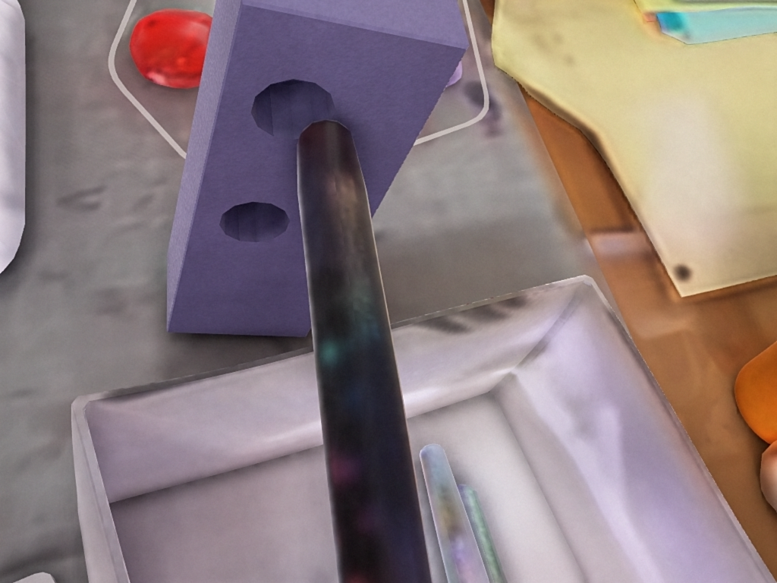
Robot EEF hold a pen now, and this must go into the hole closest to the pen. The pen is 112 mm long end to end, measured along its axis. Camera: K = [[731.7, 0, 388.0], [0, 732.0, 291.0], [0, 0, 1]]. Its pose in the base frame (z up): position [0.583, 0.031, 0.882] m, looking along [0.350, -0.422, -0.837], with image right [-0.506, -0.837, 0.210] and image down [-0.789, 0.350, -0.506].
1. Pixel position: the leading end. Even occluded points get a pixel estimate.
(324, 131)
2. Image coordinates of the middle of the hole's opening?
(293, 110)
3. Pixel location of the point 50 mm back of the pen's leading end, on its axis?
(360, 399)
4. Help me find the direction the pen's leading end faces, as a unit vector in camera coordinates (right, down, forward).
[-0.15, -0.86, 0.49]
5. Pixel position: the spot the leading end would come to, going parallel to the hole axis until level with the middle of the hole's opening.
(323, 126)
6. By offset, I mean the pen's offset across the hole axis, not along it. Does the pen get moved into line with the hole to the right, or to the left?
left
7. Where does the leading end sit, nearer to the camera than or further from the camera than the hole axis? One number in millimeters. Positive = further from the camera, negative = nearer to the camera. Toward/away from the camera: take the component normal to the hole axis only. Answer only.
4.5
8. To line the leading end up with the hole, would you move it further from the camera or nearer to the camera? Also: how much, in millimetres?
Nearer, 4.5 mm
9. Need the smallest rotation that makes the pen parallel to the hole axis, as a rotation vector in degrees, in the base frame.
[0, 0, 0]
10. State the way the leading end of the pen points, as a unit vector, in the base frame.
[0.92, -0.39, -0.01]
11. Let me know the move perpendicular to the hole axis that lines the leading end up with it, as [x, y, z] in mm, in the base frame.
[2.2, 5.1, 3.4]
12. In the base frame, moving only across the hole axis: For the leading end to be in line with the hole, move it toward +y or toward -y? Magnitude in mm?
+y, 5.1 mm
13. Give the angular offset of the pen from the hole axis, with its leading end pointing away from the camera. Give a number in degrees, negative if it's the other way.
0.3
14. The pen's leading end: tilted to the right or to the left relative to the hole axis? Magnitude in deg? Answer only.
Left, 0.3 degrees
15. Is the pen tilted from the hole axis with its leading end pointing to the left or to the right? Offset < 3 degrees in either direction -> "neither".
neither
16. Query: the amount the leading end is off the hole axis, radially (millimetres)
6.5 mm
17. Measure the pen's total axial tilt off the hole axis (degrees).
0.5 degrees
